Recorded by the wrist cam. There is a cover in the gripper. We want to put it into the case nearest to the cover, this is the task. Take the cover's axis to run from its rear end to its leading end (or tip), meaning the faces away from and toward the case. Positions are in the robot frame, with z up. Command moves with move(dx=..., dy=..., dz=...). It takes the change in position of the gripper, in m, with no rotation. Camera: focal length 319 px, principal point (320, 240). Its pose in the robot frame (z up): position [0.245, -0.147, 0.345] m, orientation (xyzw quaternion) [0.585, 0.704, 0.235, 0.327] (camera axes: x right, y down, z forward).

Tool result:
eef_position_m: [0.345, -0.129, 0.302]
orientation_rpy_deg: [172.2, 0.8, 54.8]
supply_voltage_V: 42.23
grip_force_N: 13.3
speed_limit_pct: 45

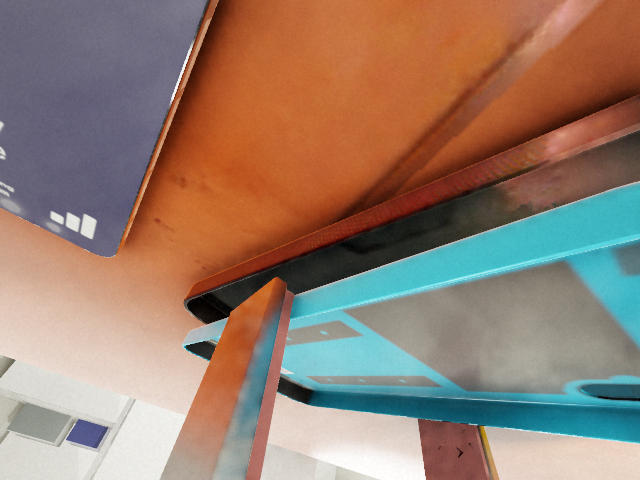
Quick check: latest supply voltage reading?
42.23 V
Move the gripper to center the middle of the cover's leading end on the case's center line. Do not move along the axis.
move(dx=-0.002, dy=0.008, dz=0.000)
